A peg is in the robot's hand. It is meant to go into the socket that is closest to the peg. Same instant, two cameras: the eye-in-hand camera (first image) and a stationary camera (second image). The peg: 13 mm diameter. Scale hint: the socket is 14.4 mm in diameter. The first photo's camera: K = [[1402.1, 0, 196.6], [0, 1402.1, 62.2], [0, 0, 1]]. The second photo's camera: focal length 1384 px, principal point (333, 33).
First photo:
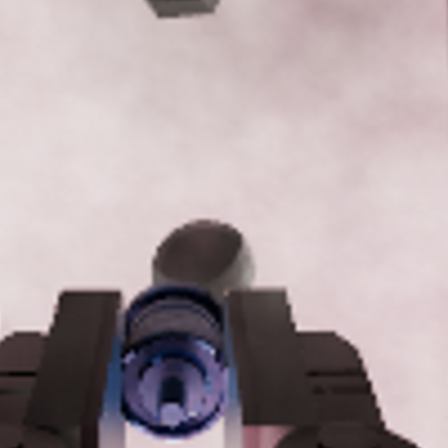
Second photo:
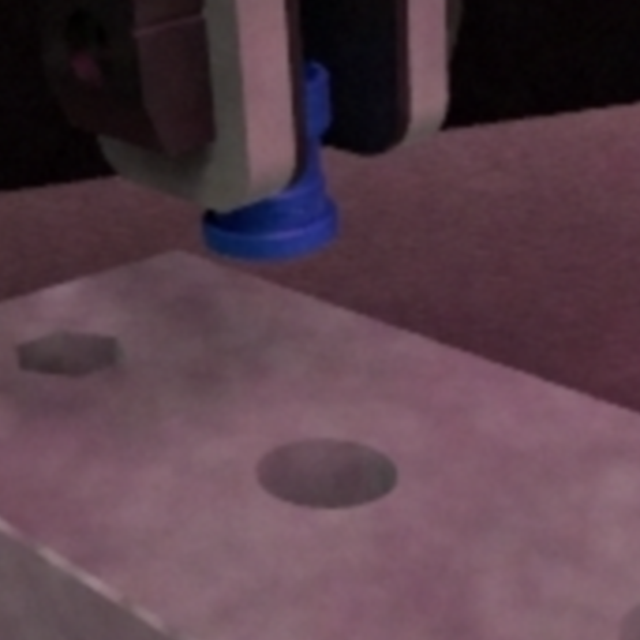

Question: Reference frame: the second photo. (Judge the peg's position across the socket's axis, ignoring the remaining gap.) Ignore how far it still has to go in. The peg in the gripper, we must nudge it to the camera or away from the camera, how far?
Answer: Away from the camera, 2.8 mm.
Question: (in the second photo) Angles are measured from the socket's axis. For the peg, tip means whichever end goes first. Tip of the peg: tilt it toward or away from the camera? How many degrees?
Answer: Toward, 4°
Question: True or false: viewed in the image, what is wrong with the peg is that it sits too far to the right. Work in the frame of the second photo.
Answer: False
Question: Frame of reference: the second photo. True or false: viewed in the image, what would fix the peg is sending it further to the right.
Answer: True
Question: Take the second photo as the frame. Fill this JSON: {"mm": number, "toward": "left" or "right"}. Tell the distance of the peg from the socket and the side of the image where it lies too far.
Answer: {"mm": 6.1, "toward": "left"}
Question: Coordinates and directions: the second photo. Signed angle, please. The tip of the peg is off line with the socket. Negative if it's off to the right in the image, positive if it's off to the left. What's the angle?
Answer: -5°
